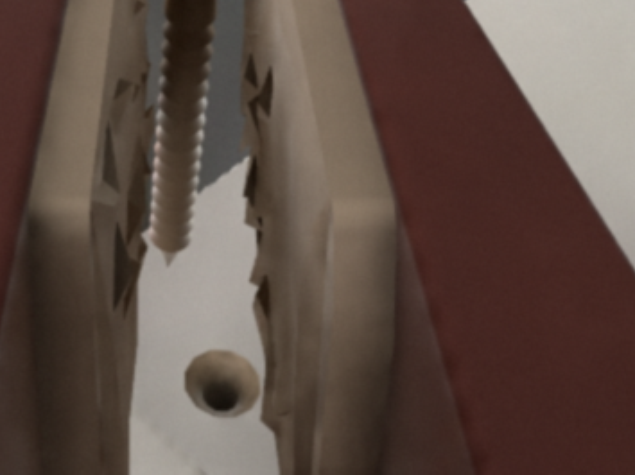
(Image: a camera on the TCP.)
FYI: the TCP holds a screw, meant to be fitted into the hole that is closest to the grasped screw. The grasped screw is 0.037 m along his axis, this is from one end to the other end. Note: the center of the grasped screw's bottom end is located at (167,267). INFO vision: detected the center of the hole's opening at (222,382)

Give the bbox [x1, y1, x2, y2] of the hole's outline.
[190, 355, 254, 411]

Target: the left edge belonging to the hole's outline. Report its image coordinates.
(189,377)

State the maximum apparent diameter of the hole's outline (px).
65 px

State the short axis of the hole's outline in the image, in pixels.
56 px

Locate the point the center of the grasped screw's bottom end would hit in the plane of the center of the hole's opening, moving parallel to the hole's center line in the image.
(153,416)

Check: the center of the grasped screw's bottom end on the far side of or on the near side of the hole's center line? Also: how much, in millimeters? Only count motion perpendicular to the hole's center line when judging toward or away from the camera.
near side, 4.9 mm

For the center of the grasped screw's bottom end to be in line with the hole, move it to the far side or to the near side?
far side

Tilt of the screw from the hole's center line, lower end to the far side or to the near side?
far side

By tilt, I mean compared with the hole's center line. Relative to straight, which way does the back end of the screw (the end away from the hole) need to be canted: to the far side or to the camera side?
Far side
